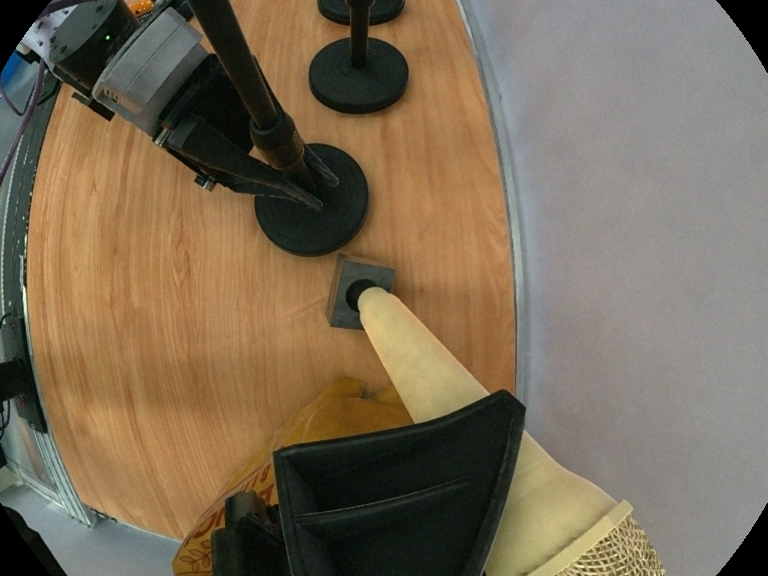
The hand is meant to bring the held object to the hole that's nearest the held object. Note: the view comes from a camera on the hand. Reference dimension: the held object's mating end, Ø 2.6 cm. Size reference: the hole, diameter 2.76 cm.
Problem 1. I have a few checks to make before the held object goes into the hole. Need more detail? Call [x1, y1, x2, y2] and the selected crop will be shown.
[330, 270, 430, 370]
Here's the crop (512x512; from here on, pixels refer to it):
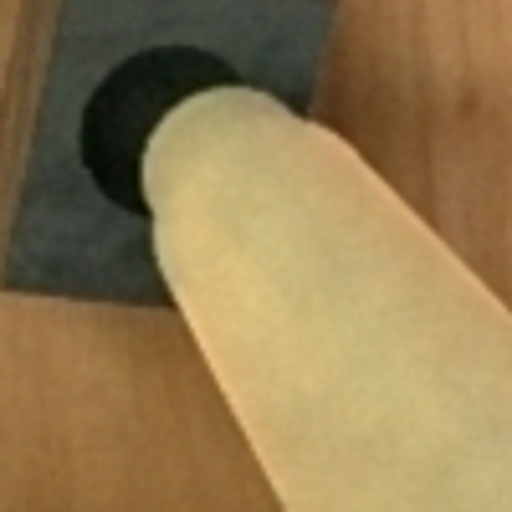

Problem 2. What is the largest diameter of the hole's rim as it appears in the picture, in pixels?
183

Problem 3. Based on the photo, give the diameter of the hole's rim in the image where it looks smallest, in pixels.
165

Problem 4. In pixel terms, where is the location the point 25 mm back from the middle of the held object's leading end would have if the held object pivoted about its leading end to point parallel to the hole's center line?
(276, 229)

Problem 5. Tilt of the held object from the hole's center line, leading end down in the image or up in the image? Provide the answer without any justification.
up

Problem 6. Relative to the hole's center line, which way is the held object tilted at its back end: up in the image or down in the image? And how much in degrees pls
1.7° down

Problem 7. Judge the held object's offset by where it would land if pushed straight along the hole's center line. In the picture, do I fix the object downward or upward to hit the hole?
Fix it upward in the picture.

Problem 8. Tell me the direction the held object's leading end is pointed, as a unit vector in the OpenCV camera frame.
[-0.31, -0.35, 0.89]

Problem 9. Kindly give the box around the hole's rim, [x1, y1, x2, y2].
[79, 45, 256, 217]

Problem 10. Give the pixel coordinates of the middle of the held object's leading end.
(222, 163)

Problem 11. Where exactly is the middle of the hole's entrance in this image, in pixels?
(168, 132)

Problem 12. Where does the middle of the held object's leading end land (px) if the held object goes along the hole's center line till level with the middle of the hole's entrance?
(214, 153)

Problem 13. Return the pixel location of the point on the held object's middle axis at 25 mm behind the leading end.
(273, 234)

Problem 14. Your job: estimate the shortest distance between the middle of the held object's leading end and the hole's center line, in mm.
8.2
